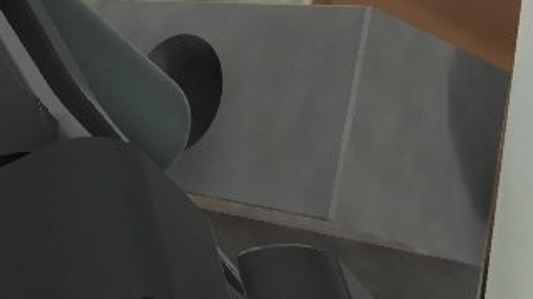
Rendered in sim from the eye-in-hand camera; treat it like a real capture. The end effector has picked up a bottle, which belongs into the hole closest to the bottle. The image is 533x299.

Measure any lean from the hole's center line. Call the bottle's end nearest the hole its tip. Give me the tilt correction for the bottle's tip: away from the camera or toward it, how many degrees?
Toward the camera, 15°

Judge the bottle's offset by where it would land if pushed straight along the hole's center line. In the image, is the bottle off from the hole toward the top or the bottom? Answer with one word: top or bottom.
bottom

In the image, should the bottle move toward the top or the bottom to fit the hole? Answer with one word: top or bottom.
top

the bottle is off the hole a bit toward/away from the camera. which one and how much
toward, 6.7 mm

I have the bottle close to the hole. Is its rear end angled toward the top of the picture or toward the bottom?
Top
